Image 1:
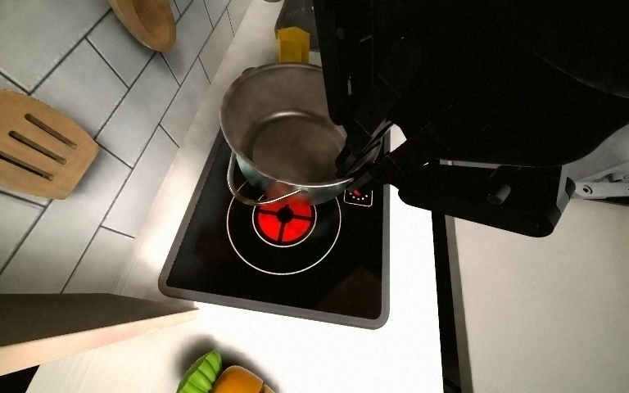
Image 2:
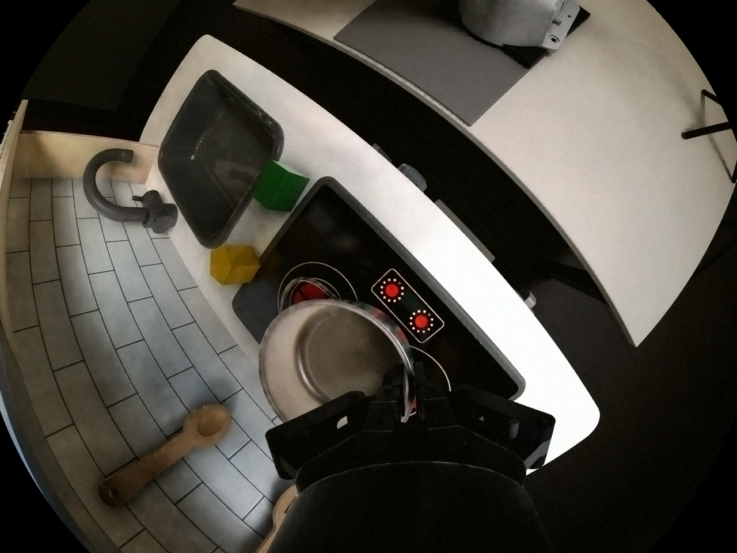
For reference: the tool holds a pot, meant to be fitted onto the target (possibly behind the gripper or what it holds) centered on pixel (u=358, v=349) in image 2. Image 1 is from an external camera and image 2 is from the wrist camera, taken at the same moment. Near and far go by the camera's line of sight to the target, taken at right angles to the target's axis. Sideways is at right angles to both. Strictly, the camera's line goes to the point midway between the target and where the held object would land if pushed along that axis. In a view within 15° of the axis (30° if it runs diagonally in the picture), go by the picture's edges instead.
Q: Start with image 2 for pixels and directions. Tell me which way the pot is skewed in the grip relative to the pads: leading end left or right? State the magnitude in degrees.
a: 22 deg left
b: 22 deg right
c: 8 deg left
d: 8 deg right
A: d
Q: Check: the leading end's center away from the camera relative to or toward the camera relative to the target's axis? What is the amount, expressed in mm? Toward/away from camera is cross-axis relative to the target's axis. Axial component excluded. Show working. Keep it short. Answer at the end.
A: Image 2: leading end at (351, 361), target at (358, 349)
Image 1: leading end at (298, 156), target at (299, 166)
Let g be the gap along the axis, d the offset away from image 2's camera, and s the offset to the right in image 2
s ≈ 1.9 mm
In image 2 it looks 11.8 mm out along the axis: 0.52 g + 0.86 d - 0.01 s = 11.8
In image 1 it looks -1.0 mm across the axis (right is positive): -1.0 d - 0.06 s = -1.0
Solving: g = 21.3 mm, d = 0.9 mm
Final answer: Away, 0.9 mm
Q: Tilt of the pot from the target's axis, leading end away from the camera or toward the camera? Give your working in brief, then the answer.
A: Leading end at (351, 361)
50 mm back along its center line: (328, 382)
If it were straight, that would be at (326, 389)
The difference has a component of 6.4 px toward the camera
At about 1.02 px/mm, that's 6.4 / 1.02 = 6.3 mm
Its tail end leans asin(6.3 / 50) = 7° that way, so its leading end points away from the camera
Final answer: Away
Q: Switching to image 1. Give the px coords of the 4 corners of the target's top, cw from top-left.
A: (248, 69), (385, 90), (381, 321), (163, 286)
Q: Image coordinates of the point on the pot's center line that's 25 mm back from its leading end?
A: (301, 139)
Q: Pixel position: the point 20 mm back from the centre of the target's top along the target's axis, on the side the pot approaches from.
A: (299, 155)
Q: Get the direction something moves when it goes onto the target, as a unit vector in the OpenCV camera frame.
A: [-0.05, 0.40, 0.92]
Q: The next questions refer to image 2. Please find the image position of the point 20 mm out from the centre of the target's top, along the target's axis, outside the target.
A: (350, 358)
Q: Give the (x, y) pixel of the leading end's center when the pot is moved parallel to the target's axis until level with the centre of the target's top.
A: (359, 351)
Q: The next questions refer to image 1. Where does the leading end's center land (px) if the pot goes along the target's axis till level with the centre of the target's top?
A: (298, 167)
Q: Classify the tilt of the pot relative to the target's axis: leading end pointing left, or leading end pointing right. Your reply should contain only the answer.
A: Left
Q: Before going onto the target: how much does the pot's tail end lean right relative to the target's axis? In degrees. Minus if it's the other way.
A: 7
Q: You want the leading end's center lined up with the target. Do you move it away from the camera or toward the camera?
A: Away
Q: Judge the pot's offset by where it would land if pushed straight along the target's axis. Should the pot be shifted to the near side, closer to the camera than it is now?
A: No
